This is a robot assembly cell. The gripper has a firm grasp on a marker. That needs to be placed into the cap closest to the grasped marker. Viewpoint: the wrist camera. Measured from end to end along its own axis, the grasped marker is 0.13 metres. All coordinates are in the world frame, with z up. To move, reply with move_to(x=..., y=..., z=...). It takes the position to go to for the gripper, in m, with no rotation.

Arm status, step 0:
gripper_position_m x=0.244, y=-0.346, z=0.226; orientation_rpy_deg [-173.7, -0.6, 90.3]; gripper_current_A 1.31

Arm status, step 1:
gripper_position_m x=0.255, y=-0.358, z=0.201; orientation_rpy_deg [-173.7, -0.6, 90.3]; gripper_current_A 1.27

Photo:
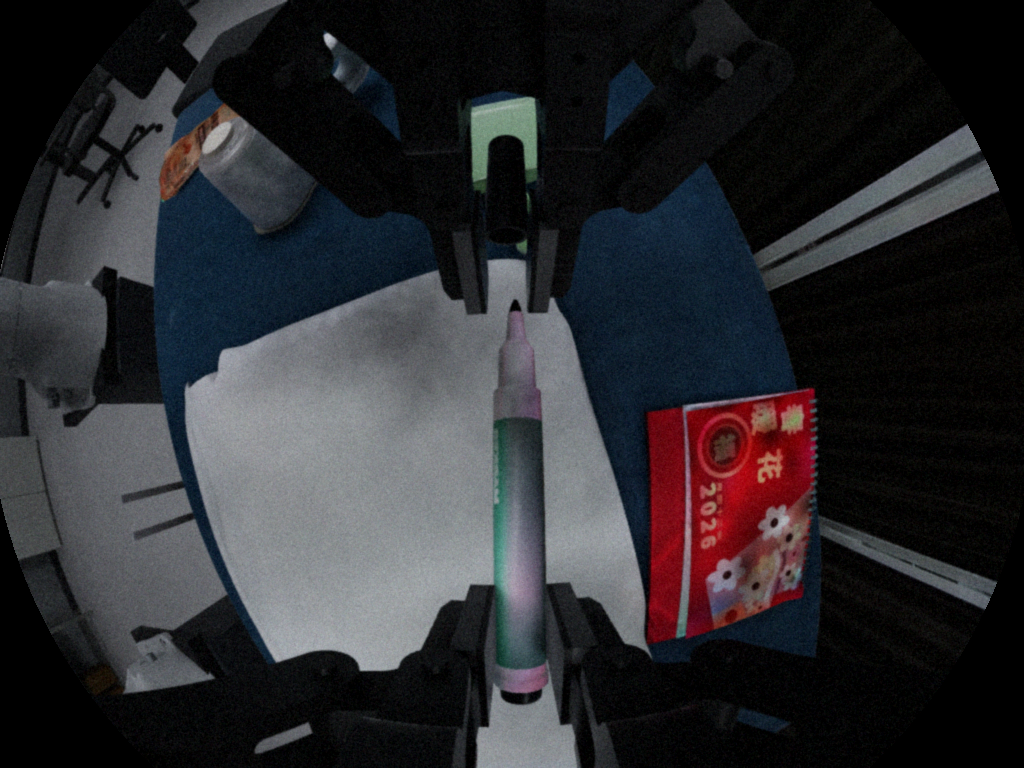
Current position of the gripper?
x=0.255, y=-0.358, z=0.201
